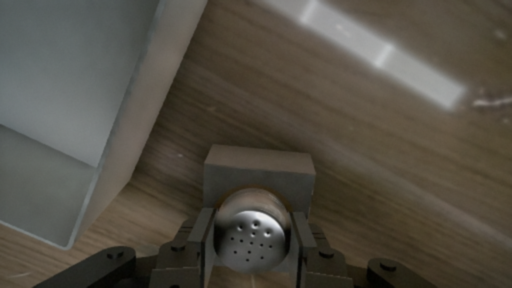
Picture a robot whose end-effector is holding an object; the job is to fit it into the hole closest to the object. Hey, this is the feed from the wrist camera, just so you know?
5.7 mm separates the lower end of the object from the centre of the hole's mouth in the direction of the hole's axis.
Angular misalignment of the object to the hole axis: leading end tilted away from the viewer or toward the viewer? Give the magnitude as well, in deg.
10 deg away
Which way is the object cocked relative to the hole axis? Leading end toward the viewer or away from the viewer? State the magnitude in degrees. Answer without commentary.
10 deg away
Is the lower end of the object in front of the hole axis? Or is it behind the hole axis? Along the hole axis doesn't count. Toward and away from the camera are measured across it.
in front
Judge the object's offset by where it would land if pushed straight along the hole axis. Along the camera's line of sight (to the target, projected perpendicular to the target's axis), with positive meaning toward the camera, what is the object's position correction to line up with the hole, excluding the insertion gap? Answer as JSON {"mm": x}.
{"mm": -3.7}
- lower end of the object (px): (252,221)
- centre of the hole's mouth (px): (253,221)
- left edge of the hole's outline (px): (217,218)
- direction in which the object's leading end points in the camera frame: [0.02, -0.20, 0.98]
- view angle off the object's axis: 24 deg
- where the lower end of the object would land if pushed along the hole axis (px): (253,215)
